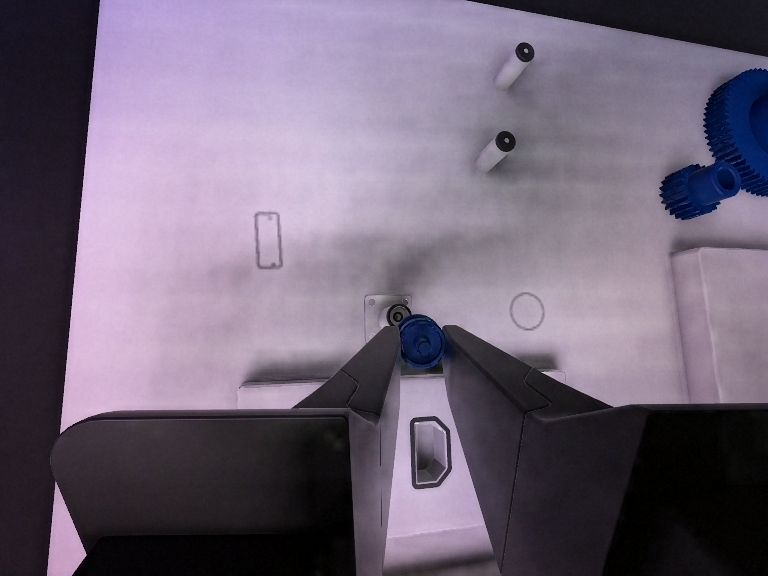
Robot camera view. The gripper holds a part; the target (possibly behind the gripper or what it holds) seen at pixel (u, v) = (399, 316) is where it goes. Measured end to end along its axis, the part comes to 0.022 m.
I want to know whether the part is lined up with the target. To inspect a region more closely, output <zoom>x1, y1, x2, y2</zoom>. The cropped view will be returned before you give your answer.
<zoom>360, 280, 470, 390</zoom>
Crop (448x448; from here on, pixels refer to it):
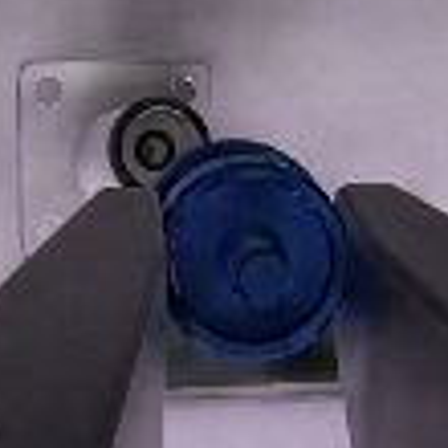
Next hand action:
Swing the part's tail end 6° up in the image and 13° away from the camera, pivoting on its leading end. Move the part 7.3 mm up in the image and 3.6 mm towards the camera. Then slide it straight on.
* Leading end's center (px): (233, 233)
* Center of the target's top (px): (162, 148)
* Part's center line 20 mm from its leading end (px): (261, 274)
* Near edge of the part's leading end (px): (138, 244)
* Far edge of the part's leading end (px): (328, 222)
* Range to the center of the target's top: 12.1 cm
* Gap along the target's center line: 3.7 mm
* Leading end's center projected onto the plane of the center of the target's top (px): (219, 234)
